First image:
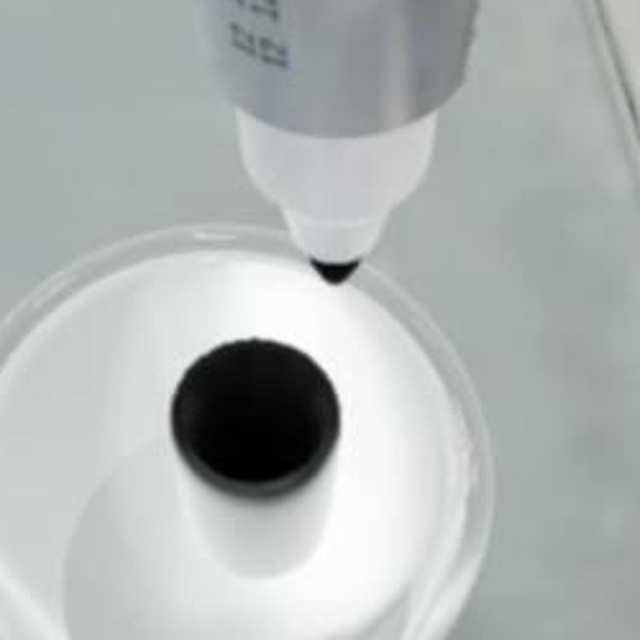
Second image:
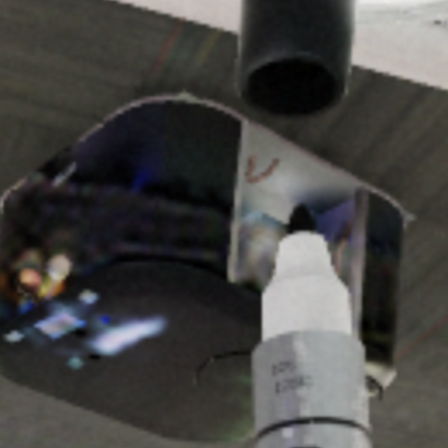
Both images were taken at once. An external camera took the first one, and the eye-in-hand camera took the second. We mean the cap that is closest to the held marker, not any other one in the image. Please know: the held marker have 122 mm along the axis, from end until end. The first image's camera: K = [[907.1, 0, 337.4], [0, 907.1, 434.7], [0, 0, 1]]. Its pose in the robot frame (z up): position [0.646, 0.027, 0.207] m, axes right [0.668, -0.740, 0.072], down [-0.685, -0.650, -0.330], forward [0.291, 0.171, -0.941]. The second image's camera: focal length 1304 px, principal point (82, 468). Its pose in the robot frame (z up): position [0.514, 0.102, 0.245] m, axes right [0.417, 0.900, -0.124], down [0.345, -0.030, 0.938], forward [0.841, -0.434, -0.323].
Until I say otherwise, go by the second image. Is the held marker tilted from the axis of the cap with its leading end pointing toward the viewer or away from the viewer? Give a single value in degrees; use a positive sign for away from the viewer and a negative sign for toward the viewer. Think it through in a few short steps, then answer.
If it were straight, the held marker would be seen about 59° from end-on
It's seen about 59° from end-on
Its tail end leans 59 - 59 = 0°
Final answer: 0
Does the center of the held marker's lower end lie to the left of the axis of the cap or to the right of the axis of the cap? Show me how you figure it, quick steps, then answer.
Leading end at (300, 205), cap at (291, 88)
Gap along the axis ≈ 14.1 mm
Pushed straight in, it lands at (306, 124)
Its miss has a component of 18.1 px to the right
Scale that way ≈ 6.79 px/mm
Offset = 18.1 / 6.79 = 2.7 mm
Final answer: right
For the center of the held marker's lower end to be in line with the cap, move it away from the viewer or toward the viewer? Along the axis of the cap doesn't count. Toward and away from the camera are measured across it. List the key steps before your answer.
The second image: leading end at (300, 205), cap at (291, 88)
The first image: leading end at (334, 278), cap at (255, 413)
Let g be the gap along the axis, d the offset away from the second image's camera, and s the offset to the right in the second image
s ≈ 2.7 mm
In the second image it looks 16.6 mm out along the axis: 0.81 g + 0.58 d = 16.6
In the first image it looks 6.8 mm across the axis (right is positive): 0.9 d - 0.43 s = 6.8
Solving: g = 14.2 mm, d = 8.8 mm
Final answer: toward
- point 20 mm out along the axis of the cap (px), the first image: (251, 316)
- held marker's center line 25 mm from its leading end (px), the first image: (337, 21)
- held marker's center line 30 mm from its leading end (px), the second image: (309, 391)
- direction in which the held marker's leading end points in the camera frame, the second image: [0.01, -0.94, 0.34]
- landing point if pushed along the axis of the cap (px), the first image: (324, 350)
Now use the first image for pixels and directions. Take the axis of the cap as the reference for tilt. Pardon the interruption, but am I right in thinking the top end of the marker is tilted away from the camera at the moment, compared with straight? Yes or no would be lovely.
Yes
